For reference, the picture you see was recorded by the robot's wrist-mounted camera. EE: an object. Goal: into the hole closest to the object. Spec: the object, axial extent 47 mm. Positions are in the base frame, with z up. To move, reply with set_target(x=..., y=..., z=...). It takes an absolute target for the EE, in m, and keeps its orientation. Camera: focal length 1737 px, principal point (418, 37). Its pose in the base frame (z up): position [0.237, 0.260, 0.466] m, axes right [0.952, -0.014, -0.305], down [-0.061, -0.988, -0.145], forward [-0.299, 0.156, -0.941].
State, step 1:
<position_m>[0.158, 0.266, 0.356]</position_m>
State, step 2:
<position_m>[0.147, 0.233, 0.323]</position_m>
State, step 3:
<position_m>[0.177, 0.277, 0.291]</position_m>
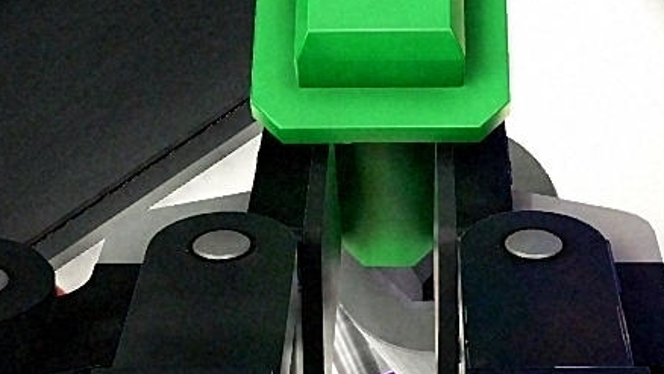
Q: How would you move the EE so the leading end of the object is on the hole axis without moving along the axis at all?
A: set_target(x=0.180, y=0.279, z=0.290)
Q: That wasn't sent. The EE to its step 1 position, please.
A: set_target(x=0.158, y=0.266, z=0.356)
